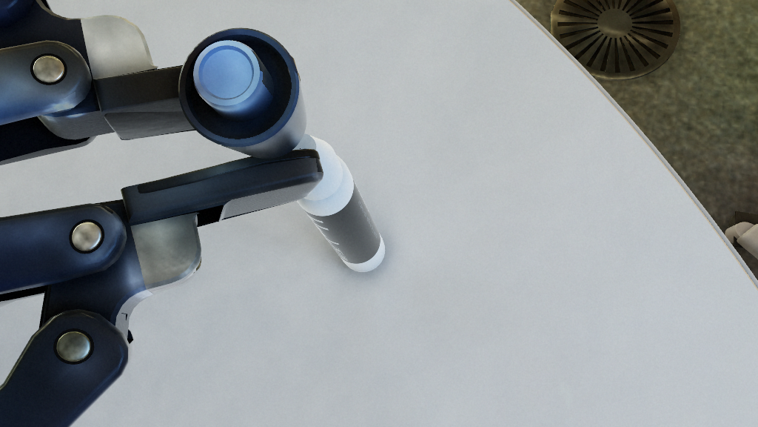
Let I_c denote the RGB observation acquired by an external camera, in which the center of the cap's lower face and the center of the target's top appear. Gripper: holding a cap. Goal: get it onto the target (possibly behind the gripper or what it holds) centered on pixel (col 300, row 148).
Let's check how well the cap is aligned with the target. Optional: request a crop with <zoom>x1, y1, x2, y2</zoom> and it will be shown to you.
<zoom>120, 0, 380, 260</zoom>
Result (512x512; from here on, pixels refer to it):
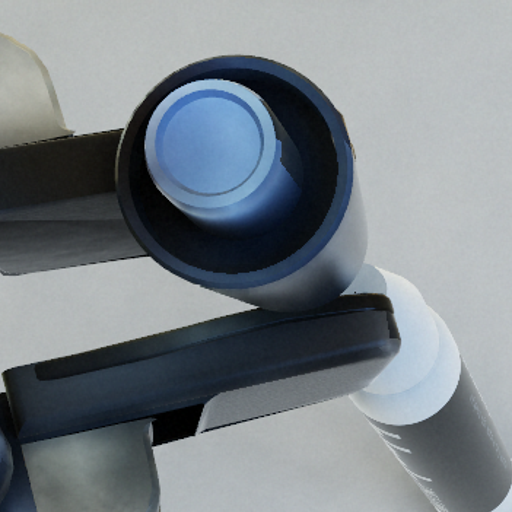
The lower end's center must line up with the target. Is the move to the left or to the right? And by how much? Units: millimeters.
0.3 mm left
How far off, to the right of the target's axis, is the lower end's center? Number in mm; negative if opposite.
0.3
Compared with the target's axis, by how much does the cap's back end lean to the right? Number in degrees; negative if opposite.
6
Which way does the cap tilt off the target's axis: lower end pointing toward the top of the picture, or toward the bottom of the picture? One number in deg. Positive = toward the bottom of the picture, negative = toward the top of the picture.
-13
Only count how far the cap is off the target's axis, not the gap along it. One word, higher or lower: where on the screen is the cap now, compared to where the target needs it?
lower
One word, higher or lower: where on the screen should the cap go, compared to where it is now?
higher
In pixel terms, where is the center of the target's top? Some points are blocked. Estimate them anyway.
[354, 292]
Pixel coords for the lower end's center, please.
[292, 238]
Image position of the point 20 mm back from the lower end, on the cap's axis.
[244, 182]
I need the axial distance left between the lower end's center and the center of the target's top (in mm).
26.4
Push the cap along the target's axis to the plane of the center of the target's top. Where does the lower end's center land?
[355, 332]
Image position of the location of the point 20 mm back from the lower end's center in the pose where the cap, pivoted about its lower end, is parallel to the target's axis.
[221, 133]
